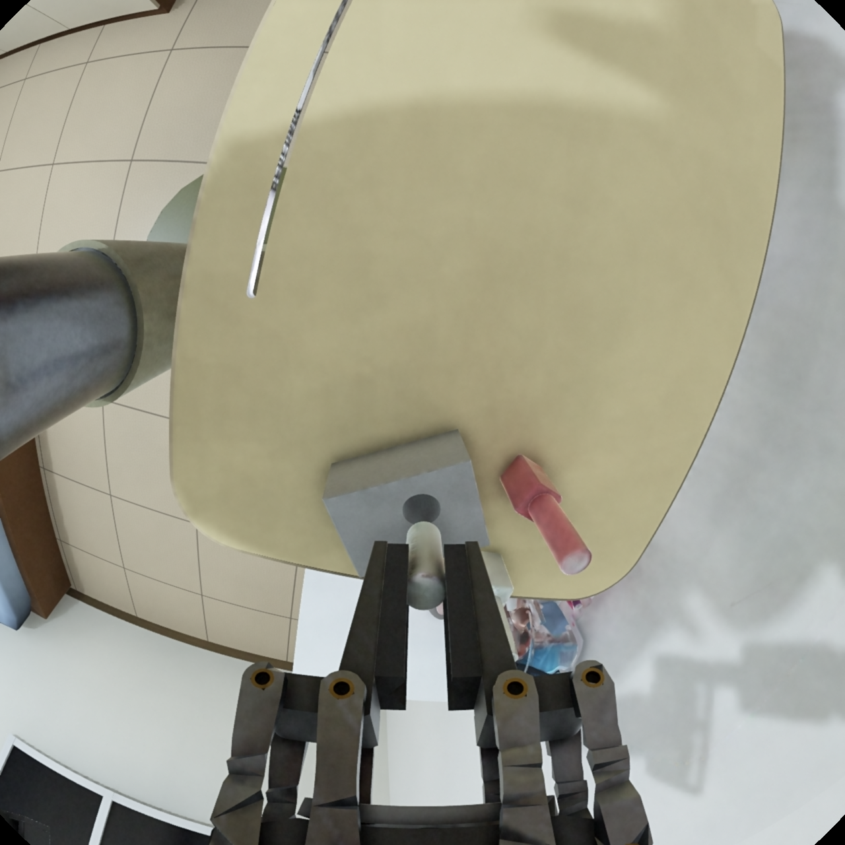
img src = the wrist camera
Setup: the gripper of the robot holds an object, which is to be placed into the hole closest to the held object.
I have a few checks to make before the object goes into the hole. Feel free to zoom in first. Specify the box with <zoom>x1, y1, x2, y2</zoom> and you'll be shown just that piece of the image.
<zoom>330, 440, 530, 640</zoom>
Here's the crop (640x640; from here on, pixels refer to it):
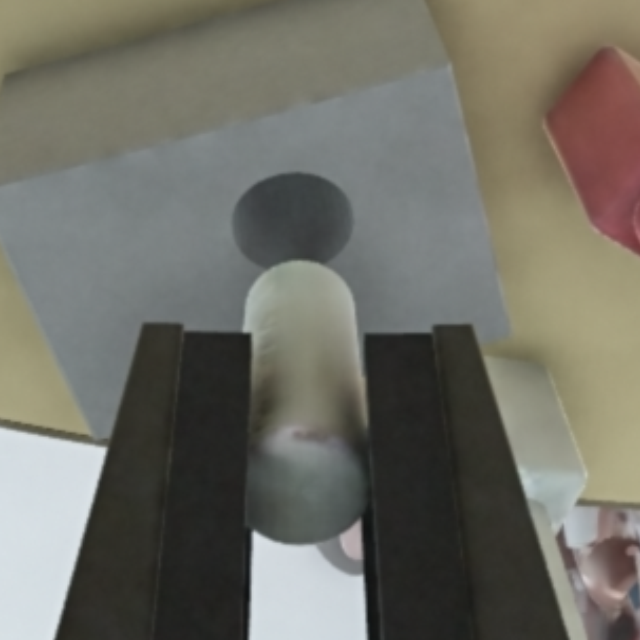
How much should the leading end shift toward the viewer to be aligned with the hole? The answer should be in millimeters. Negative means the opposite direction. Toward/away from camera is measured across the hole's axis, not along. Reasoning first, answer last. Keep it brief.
Leading end at (300, 306), hole at (292, 223)
Gap along the axis ≈ 19.4 mm
Pushed straight in, it lands at (289, 227)
Its miss has a component of 3.6 px away from the viewer
Scale that way ≈ 5.46 px/mm
Offset = 3.6 / 5.46 = 0.7 mm
Answer: +0.7
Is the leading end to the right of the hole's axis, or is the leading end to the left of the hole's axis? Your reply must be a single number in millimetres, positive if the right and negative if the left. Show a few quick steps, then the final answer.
Leading end at (300, 306), hole at (292, 223)
Gap along the axis ≈ 19.4 mm
Pushed straight in, it lands at (289, 227)
Its miss has a component of 4.3 px to the left
Scale that way ≈ 6.67 px/mm
Offset = 4.3 / 6.67 = 0.6 mm
Answer: -0.6
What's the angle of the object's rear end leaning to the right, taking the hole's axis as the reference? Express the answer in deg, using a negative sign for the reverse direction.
-2
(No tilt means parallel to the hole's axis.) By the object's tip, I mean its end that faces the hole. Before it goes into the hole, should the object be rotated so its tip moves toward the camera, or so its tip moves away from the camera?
It should be rotated so its tip moves toward the camera.
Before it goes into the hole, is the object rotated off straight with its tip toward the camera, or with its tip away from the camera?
It's rotated with its tip away from the camera.
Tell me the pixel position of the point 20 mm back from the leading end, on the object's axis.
(303, 371)
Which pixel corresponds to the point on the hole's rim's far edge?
(299, 272)
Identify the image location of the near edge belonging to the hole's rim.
(285, 172)
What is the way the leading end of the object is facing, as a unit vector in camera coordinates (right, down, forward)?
[-0.02, -0.13, 0.99]
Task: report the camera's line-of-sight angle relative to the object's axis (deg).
24
